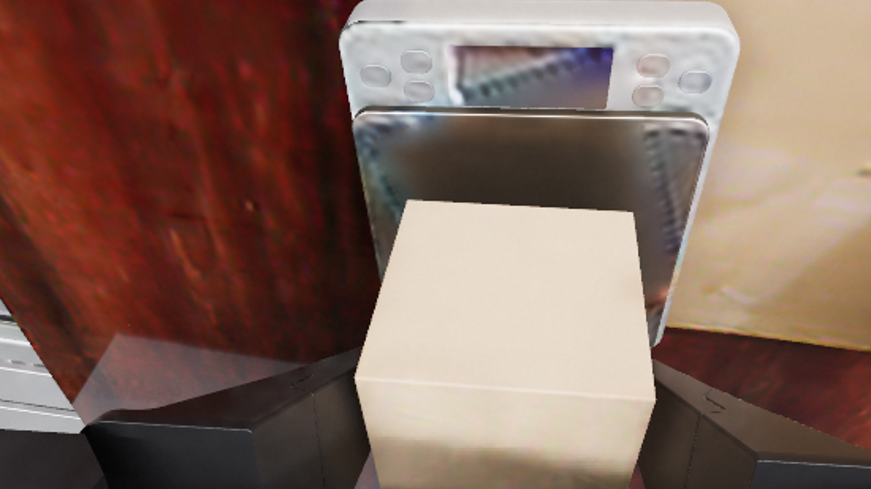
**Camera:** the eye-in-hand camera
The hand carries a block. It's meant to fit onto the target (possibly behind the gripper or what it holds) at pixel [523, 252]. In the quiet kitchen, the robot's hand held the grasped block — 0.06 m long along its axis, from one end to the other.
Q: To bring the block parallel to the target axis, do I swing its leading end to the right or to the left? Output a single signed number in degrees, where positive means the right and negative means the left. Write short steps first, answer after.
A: Leading end at (515, 286)
50 mm back along its center line: (503, 431)
If it were straight, that would be at (507, 432)
The difference has a component of 4.1 px to the left
At about 4.2 px/mm, that's 4.1 / 4.2 = 1.0 mm
Its tail end leans asin(1.0 / 50) = 1° that way, so its leading end points to the right
Final answer: -1

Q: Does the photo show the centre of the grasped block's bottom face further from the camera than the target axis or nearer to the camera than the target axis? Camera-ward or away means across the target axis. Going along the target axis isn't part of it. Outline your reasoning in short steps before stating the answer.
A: Leading end at (515, 286), target at (523, 252)
Gap along the axis ≈ 23.6 mm
Pushed straight on, it lands at (518, 235)
Its miss has a component of 17.0 px nearer to the camera
Scale that way ≈ 2.35 px/mm
Offset = 17.0 / 2.35 = 7.2 mm
Final answer: Nearer

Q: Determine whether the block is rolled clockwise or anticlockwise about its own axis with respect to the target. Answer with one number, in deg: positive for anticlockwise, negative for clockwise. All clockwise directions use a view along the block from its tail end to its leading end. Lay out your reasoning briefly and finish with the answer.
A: Across its leading end, its midline runs from (415, 280) to (616, 292)
Matched to the target, that would run from (415, 281) to (617, 291)
So it's rolled about 1° clockwise
Final answer: -1

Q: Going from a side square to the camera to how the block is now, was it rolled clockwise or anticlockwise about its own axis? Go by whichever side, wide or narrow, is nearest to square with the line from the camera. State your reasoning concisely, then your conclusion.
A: Across its leading end, its midline runs from (415, 280) to (616, 292)
Square to the camera, that would run from (415, 278) to (616, 294)
So it's rolled about 2° anticlockwise
Final answer: Anticlockwise
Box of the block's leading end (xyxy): [406, 198, 633, 357]
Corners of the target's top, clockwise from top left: (346, 109), (716, 117), (653, 356), (390, 344)
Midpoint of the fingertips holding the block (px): (516, 358)
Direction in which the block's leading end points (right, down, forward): [0.09, -0.70, 0.71]
